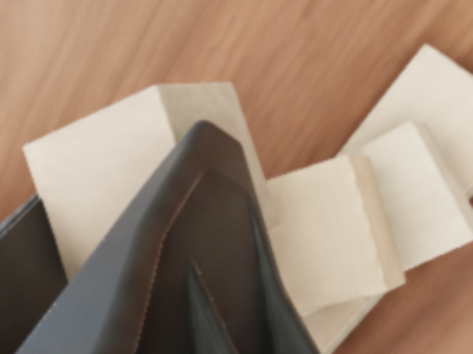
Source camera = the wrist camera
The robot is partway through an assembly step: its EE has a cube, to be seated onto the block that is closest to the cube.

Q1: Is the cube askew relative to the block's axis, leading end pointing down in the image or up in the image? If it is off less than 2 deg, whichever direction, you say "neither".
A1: up

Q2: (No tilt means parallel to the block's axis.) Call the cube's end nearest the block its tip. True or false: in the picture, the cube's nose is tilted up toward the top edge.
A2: True

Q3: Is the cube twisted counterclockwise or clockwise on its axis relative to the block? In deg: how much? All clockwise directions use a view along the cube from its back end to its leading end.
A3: 0 deg

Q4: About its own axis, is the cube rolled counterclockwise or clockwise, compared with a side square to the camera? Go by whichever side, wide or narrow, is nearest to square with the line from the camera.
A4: counterclockwise

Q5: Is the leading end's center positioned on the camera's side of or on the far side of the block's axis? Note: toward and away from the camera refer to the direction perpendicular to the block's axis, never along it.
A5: far side

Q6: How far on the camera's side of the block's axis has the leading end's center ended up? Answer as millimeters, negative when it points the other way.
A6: -14.1
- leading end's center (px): (191, 177)
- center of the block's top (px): (303, 239)
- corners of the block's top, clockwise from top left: (226, 192), (347, 152), (389, 292), (261, 320)
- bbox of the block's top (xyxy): [226, 152, 389, 320]
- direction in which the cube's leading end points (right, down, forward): [0.50, -0.17, 0.85]
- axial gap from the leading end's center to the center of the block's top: 19.8 mm
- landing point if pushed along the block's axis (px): (236, 177)
